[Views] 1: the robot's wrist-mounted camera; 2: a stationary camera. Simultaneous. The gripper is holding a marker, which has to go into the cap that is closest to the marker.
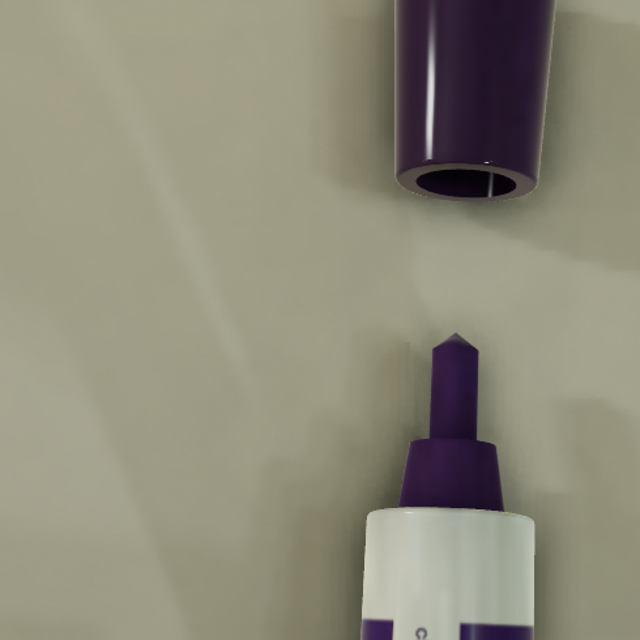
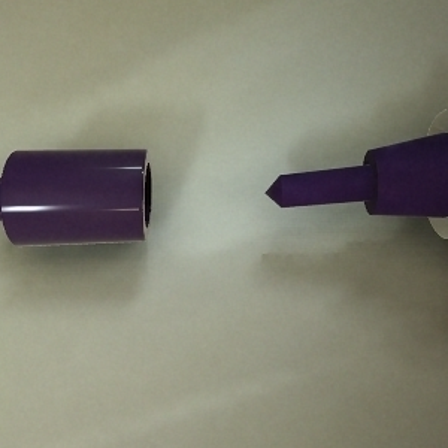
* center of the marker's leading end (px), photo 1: (455,332)
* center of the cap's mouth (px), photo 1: (466,184)
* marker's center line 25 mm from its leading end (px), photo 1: (448,578)
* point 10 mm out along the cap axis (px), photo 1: (461,272)
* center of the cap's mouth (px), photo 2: (147,195)
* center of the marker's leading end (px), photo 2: (264,193)
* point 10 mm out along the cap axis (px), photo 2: (214,193)
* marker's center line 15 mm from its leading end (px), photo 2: (399,179)
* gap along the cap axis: 17 mm
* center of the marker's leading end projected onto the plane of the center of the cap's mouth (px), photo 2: (147,196)
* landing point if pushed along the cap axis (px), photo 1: (463,183)

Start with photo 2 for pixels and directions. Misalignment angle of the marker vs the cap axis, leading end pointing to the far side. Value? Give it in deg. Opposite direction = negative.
4

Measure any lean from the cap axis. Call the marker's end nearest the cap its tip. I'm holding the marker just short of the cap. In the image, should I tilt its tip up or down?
Up

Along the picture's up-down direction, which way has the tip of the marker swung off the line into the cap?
Downward

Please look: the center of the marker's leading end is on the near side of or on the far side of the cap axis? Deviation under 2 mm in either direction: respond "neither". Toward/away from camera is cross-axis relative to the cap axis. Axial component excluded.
neither

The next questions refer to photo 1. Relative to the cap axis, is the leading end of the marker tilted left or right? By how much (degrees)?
left, 1 degree

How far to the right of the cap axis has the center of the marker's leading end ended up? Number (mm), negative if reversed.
0
